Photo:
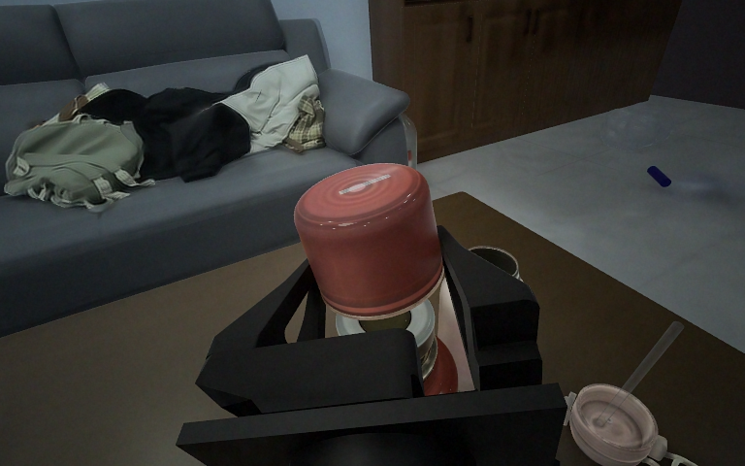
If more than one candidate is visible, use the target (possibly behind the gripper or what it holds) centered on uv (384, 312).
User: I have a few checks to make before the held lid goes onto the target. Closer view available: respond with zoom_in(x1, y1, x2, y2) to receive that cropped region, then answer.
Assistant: zoom_in(250, 140, 490, 380)
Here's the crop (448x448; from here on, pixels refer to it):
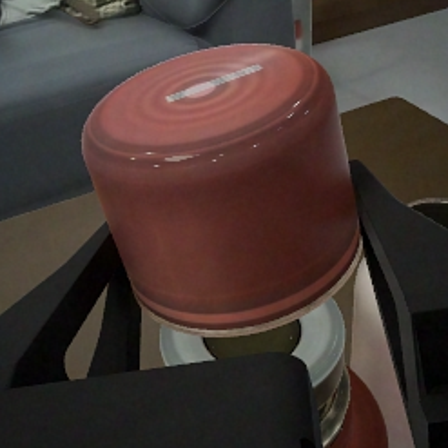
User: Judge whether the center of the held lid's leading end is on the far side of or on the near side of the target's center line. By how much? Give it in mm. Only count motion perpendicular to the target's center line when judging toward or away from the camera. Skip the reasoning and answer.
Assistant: Far side, 9.9 mm
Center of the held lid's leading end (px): (244, 249)
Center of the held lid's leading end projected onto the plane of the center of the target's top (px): (247, 298)
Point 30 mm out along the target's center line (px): (246, 237)
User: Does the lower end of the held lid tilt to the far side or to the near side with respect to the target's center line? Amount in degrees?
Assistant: Near side, 1.3°
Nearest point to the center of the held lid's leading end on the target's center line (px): (248, 274)
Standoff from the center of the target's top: 17.8 mm
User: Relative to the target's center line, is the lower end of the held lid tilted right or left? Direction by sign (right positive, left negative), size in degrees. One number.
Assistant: 9.4
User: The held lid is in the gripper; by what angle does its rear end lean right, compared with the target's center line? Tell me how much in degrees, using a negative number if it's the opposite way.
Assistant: -9.4
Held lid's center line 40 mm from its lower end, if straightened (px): (236, 121)
